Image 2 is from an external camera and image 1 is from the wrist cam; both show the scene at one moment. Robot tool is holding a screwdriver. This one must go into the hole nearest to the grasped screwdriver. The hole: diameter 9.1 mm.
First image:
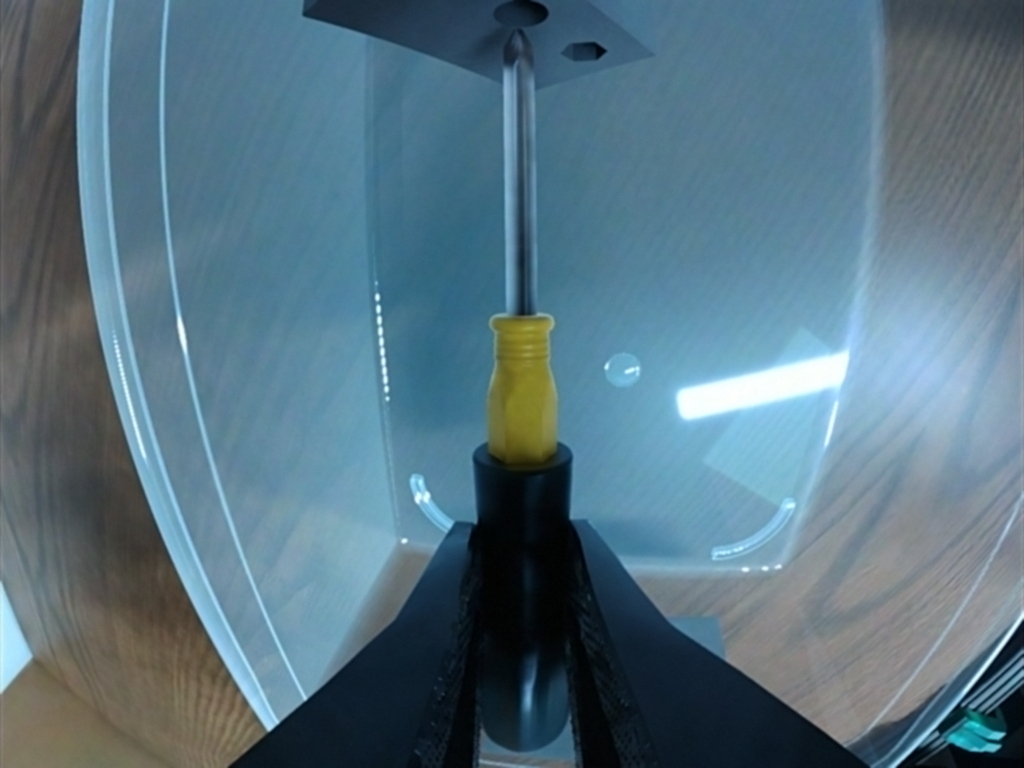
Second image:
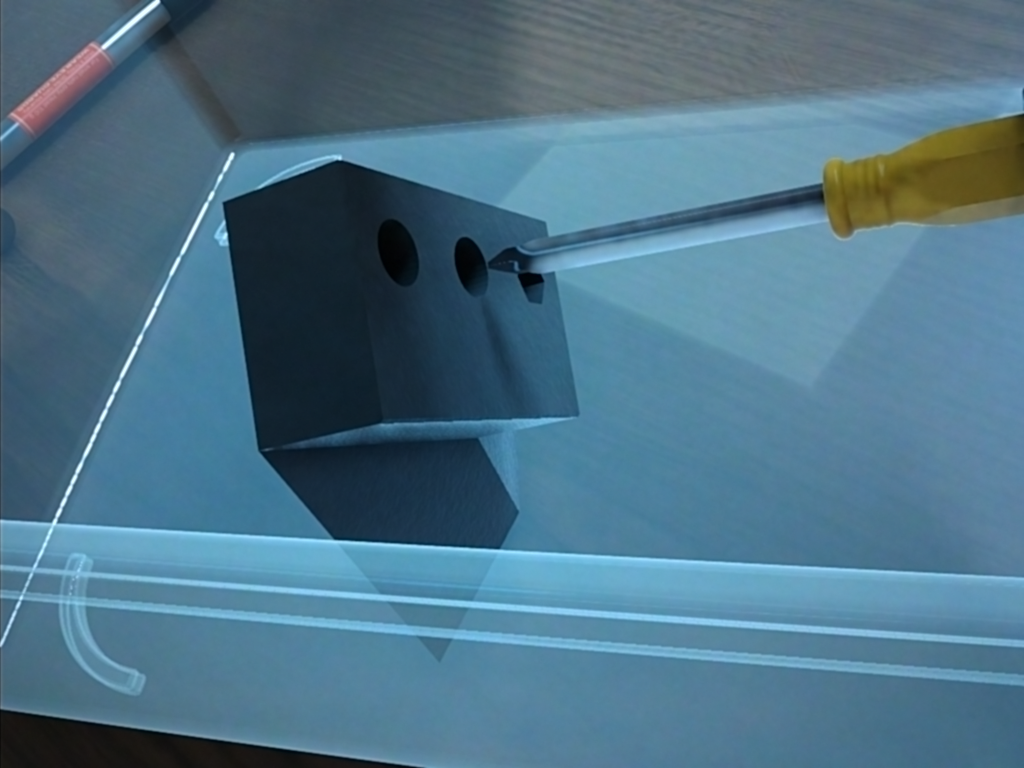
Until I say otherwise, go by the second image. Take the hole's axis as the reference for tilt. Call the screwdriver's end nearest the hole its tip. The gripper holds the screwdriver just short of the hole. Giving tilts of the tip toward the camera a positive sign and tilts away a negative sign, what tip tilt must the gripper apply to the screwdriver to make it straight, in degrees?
-2°

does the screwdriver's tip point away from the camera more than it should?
no

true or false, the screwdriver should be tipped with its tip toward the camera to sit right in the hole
false

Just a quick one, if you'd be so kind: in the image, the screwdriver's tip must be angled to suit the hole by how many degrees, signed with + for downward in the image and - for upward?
+5°

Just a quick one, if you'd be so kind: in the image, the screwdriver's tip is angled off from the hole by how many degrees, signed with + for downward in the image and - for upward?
-5°

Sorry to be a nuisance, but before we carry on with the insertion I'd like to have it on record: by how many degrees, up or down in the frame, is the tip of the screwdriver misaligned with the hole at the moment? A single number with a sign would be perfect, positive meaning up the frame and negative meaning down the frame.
+5°
